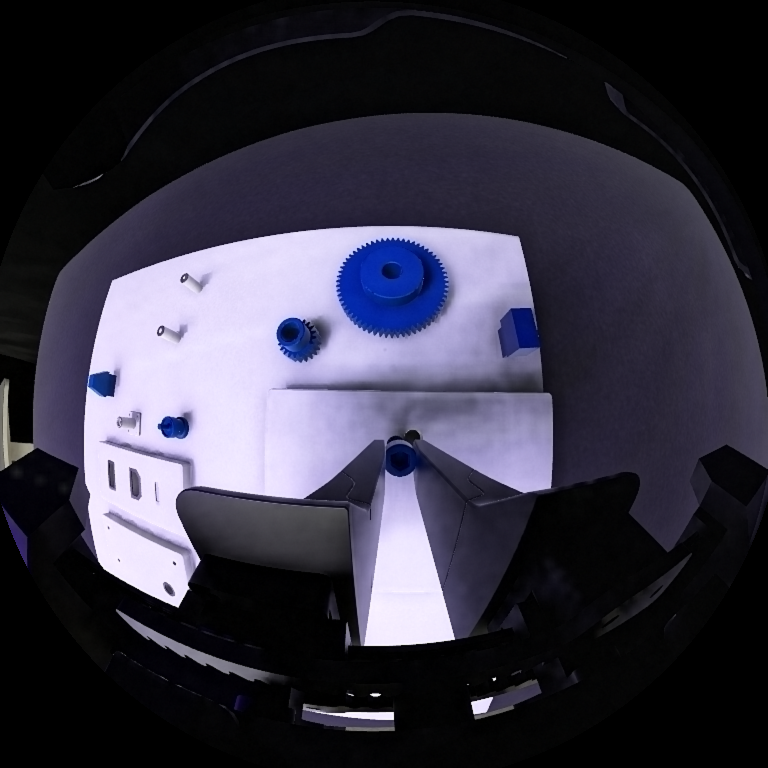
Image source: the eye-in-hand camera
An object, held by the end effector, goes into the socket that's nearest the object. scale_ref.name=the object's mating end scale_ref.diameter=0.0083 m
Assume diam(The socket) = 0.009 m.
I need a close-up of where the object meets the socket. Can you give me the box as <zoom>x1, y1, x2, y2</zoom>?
<zoom>340, 400, 440, 500</zoom>
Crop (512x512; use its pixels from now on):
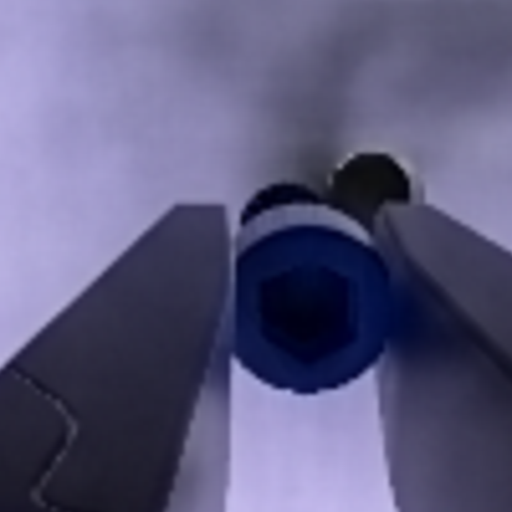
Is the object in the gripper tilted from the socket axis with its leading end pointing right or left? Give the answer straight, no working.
Left
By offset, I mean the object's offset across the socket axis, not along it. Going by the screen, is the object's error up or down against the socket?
The error is down on the screen.
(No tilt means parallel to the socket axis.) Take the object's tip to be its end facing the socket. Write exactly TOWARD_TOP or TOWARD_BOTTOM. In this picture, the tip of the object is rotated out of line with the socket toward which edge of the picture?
TOWARD_TOP
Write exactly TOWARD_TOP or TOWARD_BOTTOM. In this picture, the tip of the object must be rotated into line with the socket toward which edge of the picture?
TOWARD_BOTTOM
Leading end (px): (285, 226)
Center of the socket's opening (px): (375, 200)
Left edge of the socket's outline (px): (326, 200)
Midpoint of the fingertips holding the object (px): (283, 268)
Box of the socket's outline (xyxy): [326, 151, 424, 248]
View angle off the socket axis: 4.2°
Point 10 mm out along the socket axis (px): (383, 204)
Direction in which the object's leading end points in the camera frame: [-0.01, 0.00, 1.00]
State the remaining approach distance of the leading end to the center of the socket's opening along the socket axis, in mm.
Hard to tell from nearly end-on: roughly 0 to 8 mm. A look from the side would settle it.
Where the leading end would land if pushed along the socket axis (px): (285, 225)
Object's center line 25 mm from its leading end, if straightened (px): (284, 245)
